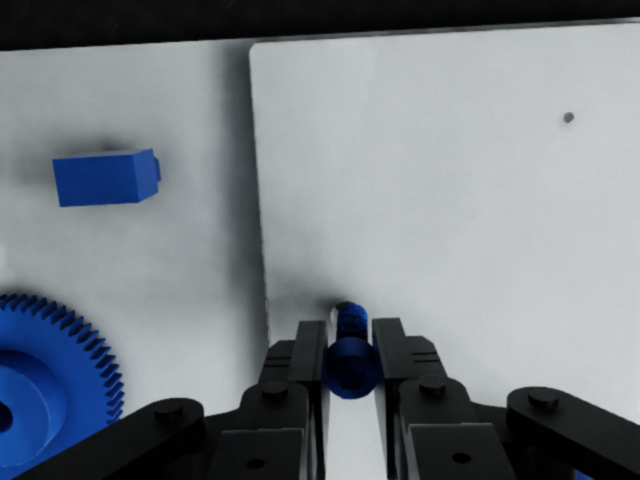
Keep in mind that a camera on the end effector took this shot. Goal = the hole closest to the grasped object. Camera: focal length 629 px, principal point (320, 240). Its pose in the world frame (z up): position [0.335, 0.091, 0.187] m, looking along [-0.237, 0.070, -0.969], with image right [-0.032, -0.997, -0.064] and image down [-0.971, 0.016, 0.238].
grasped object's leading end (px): (352, 316)
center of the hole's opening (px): (346, 316)
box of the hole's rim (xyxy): [331, 301, 362, 331]
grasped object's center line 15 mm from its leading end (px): (351, 346)
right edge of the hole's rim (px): (363, 317)
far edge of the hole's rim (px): (346, 331)
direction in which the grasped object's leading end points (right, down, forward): [0.06, -0.40, 0.91]
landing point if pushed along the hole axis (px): (352, 311)

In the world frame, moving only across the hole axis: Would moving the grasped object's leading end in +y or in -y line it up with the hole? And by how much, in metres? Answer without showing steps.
0.0016 m +y

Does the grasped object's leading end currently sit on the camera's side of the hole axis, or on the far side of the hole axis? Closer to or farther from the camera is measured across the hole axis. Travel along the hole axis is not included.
camera's side

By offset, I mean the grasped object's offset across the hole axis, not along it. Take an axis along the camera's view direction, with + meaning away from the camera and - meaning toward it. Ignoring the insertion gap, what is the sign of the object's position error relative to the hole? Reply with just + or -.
-

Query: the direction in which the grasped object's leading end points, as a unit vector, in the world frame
[0.17, 0.00, -0.99]

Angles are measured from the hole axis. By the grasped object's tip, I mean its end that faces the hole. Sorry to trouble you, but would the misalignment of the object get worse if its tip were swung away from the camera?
No

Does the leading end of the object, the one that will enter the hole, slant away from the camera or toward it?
toward

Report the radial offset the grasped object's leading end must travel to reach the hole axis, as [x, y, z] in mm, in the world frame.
[-1.5, 1.6, 0.0]

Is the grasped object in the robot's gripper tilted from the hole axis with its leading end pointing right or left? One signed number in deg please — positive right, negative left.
-1

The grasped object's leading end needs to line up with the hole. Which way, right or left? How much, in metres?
0.0015 m left
